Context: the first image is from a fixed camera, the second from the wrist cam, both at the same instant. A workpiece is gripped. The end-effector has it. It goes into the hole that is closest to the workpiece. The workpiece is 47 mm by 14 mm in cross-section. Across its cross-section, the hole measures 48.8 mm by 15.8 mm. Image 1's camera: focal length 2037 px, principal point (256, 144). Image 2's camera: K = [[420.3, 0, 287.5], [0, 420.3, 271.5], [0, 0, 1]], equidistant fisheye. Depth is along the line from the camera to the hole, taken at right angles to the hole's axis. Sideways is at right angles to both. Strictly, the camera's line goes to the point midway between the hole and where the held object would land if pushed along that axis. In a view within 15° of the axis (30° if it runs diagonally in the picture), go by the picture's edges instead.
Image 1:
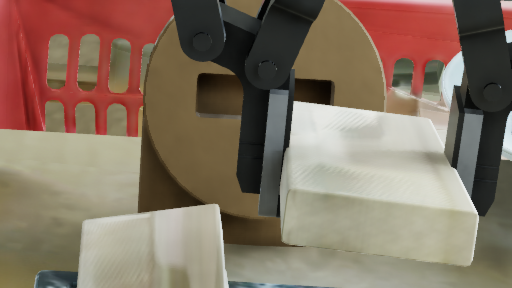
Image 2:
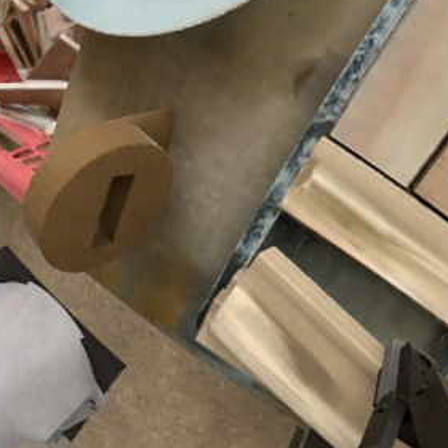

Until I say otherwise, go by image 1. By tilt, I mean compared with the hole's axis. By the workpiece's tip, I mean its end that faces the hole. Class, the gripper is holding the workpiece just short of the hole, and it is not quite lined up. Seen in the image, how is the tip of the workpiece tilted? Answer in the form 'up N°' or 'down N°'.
up 3°
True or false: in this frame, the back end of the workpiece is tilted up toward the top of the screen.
False
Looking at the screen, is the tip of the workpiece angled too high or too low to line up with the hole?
Too high
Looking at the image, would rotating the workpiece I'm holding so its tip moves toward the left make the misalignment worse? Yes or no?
No
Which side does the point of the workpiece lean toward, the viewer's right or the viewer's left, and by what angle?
The viewer's right, 3°
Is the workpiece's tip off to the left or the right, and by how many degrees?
The right, 3°
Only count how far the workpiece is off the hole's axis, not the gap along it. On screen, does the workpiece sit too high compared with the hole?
No
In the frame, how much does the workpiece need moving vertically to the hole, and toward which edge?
2.6 mm, toward the top edge
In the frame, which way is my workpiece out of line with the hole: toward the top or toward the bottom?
bottom
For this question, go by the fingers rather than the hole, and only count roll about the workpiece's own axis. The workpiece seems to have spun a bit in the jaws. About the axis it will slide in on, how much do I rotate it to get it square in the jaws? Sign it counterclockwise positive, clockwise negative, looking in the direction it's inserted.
2°
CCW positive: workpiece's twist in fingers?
-2°
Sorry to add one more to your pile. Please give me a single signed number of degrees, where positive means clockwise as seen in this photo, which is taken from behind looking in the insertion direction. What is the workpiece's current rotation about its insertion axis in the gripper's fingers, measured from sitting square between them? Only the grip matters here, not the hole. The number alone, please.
2
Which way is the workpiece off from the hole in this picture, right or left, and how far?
Right, 24.4 mm
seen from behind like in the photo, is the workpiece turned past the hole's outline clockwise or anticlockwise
clockwise
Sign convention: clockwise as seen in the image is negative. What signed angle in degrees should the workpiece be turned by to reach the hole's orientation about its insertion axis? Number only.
4
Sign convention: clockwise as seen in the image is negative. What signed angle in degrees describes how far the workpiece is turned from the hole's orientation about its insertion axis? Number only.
-4
